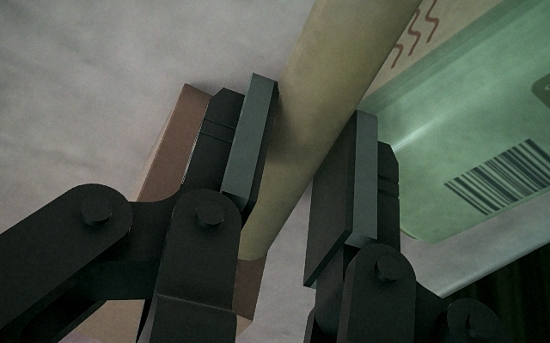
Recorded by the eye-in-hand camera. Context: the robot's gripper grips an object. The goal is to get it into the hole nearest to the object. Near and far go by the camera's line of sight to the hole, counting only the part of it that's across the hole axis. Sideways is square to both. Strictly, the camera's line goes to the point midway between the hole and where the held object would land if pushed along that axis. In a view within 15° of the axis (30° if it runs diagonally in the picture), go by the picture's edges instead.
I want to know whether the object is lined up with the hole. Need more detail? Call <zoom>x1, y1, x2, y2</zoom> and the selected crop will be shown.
<zoom>110, 80, 360, 330</zoom>
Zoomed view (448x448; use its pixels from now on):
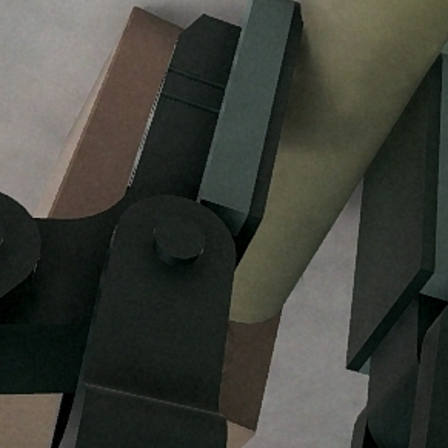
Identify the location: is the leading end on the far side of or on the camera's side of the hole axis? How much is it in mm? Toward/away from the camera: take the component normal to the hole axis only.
0.0 mm
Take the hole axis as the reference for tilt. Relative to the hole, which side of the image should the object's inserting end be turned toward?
Left
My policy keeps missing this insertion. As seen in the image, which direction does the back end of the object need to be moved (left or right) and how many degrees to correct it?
Right, 7 degrees
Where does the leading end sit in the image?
(229, 286)
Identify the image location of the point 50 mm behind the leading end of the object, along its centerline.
(337, 86)
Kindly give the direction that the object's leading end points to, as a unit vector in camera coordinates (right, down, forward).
[-0.32, 0.60, 0.73]
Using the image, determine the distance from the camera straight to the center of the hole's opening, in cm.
20.3 cm
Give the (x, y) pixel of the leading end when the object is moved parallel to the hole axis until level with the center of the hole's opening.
(187, 336)
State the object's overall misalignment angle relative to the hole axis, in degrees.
7°
